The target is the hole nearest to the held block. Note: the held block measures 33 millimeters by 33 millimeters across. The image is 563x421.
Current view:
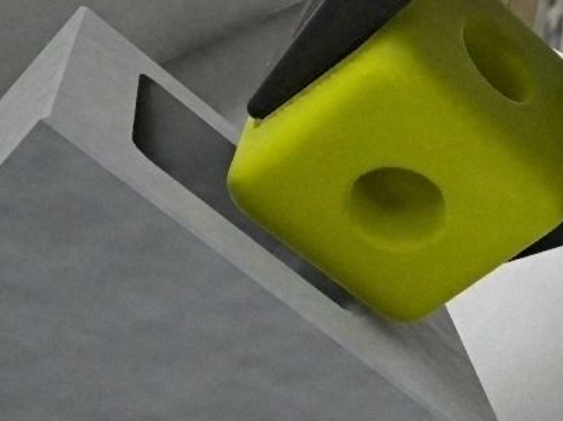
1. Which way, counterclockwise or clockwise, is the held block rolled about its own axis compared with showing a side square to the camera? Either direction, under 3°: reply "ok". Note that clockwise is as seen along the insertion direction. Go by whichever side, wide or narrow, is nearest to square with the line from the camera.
Counterclockwise
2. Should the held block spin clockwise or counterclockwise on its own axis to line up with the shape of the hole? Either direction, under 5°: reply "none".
none
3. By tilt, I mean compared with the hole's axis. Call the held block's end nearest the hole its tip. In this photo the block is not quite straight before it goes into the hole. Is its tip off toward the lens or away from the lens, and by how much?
Away from the lens, 23°
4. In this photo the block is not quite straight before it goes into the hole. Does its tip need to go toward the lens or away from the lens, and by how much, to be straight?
Toward the lens, 23°
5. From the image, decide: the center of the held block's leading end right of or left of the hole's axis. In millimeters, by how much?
Right, 9.6 mm
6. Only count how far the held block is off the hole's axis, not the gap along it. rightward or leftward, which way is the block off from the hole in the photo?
rightward
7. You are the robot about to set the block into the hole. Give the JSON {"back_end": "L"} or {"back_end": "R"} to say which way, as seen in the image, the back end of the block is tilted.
{"back_end": "R"}
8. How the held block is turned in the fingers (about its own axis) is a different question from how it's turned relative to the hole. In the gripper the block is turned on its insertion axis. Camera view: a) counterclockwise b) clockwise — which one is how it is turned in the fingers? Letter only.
a
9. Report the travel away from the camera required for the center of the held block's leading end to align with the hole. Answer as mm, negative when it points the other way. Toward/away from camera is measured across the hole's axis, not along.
-6.4
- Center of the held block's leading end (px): (330, 196)
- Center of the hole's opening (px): (242, 187)
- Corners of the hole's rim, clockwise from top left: (140, 68), (326, 218), (355, 318), (130, 145)
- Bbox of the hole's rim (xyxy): [130, 68, 355, 318]
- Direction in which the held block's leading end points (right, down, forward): [-0.70, 0.49, 0.52]
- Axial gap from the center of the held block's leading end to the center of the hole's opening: 6.0 mm
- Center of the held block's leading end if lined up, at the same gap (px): (271, 155)
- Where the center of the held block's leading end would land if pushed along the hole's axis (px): (301, 226)
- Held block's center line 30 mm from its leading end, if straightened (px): (478, 38)
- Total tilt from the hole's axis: 24°
